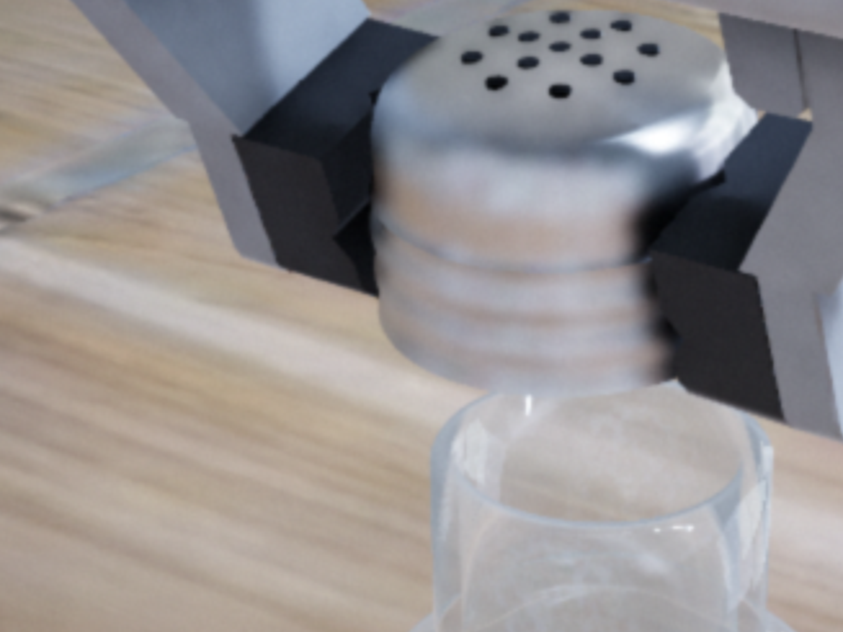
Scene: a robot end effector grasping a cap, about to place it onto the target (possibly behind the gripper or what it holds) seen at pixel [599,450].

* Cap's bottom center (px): (573, 294)
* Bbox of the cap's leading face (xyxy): [377, 204, 768, 397]
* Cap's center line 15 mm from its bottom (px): (564, 132)
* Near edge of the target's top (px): (601, 539)
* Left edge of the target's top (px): (426, 451)
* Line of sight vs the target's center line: 61.2°
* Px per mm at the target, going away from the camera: 5.5
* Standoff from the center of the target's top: 17 mm
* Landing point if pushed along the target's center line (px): (574, 468)
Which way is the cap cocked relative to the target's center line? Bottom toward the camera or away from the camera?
Away
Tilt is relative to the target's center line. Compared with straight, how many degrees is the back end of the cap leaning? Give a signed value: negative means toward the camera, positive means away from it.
-4.2°
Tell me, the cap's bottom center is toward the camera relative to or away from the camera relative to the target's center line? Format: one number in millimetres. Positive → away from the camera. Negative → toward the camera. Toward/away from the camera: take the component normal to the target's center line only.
-3
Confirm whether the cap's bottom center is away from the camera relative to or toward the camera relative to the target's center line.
Toward
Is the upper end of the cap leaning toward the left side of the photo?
Yes
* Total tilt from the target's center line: 4.8°
